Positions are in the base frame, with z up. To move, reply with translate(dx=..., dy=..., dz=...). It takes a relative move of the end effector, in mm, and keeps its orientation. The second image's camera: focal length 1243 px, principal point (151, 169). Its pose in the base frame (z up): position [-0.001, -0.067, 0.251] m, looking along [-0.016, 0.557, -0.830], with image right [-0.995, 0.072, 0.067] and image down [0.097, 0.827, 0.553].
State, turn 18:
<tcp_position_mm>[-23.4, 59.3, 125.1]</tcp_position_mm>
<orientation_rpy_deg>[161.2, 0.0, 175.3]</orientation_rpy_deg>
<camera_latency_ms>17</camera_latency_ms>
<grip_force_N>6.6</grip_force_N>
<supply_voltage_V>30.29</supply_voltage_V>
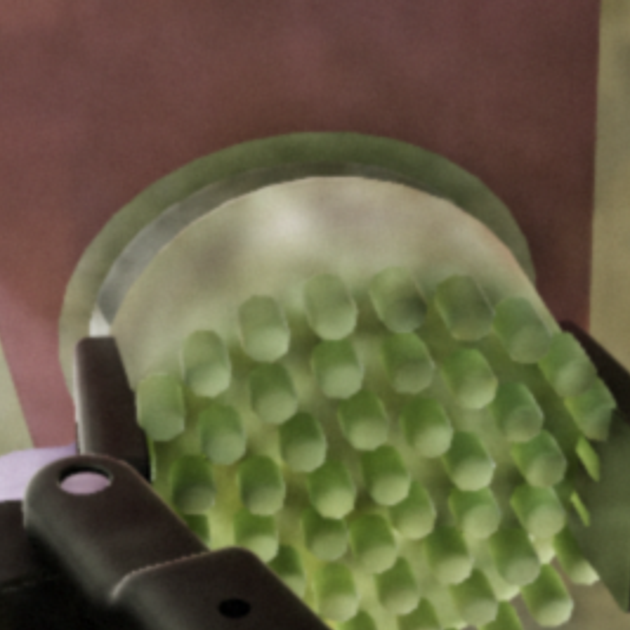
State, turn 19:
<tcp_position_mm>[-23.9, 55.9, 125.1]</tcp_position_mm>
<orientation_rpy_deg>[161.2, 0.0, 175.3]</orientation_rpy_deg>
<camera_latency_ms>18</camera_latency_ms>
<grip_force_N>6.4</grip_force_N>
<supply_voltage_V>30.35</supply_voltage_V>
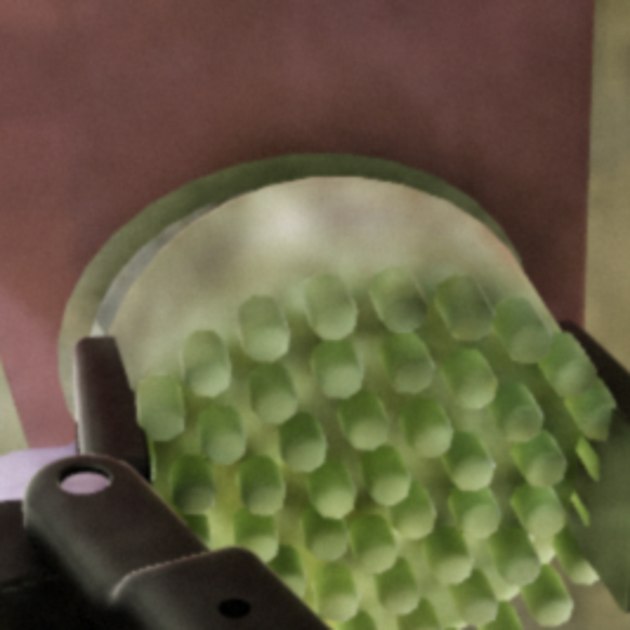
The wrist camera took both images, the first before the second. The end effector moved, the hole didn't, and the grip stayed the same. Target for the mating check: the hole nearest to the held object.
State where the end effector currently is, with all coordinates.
[-23.9, 55.9, 125.1]
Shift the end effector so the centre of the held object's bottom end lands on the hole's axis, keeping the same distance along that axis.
translate(dx=1.2, dy=8.5, dz=0.0)
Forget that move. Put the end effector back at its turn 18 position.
translate(dx=0.5, dy=3.4, dz=0.0)
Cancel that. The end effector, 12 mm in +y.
translate(dx=0.0, dy=12.0, dz=0.0)
